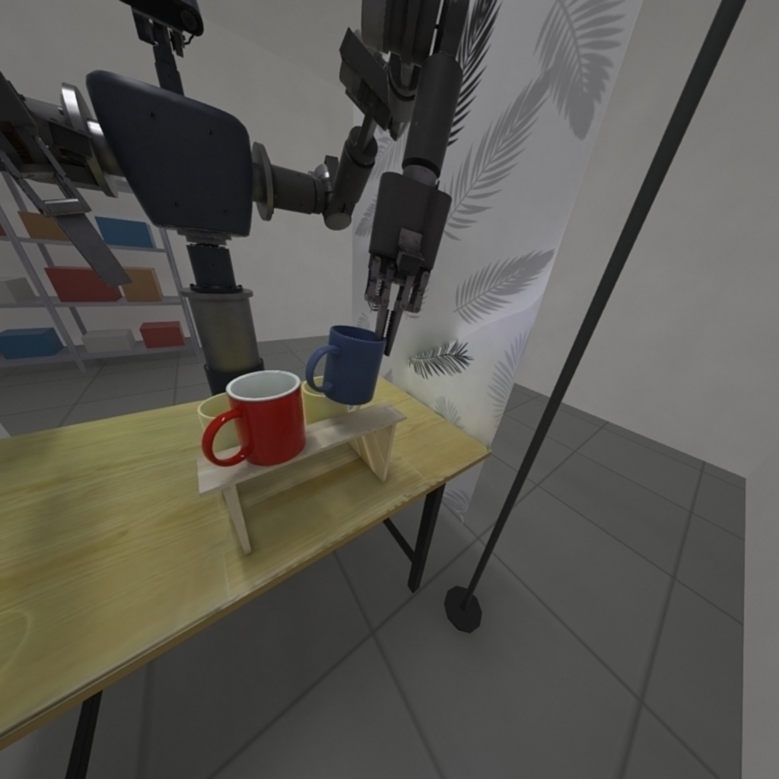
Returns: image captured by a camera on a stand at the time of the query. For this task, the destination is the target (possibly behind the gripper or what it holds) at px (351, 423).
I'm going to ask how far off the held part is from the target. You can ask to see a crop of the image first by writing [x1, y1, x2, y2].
[230, 280, 430, 480]
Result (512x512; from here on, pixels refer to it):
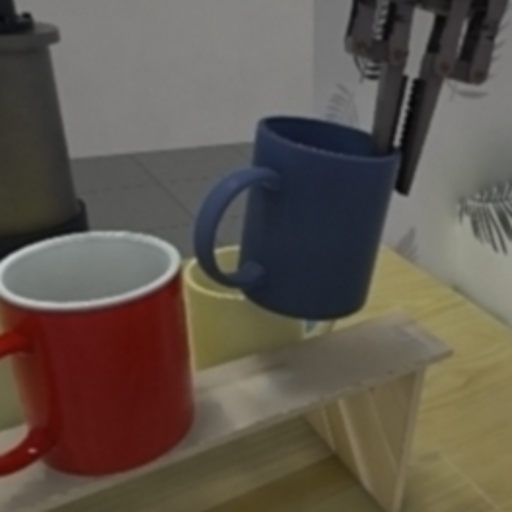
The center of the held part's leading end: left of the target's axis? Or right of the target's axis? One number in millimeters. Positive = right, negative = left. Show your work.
Bottom at (302, 290), target at (310, 367)
Gap along the axis ≈ 50.8 mm
Pushed straight on, it lands at (302, 359)
Its miss has a component of 8.1 px left
Scale that way ≈ 1.58 px/mm
Offset = 8.1 / 1.58 = 5.1 mm
Final answer: -5.1
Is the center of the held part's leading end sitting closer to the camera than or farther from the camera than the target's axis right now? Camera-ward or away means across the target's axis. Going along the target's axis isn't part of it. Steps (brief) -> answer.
Bottom at (302, 290), target at (310, 367)
Gap along the axis ≈ 50.8 mm
Pushed straight on, it lands at (302, 359)
Its miss has a component of 8.1 px farther from the camera
Scale that way ≈ 0.9 px/mm
Offset = 8.1 / 0.9 = 9.0 mm
Final answer: Farther
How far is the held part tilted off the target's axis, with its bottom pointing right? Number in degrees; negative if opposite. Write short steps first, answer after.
Bottom at (302, 290)
50 mm back along its center line: (316, 214)
If it were straight, that would be at (302, 213)
The difference has a component of 14.4 px right
At about 1.75 px/mm, that's 14.4 / 1.75 = 8.2 mm
Its rear end leans asin(8.2 / 50) = 9° that way, so its bottom points left
Final answer: -9
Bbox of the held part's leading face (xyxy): [236, 262, 365, 322]
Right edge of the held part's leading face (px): (364, 299)
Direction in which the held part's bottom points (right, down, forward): [-0.23, 0.89, 0.40]
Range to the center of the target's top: 40.5 cm
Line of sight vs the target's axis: 55°
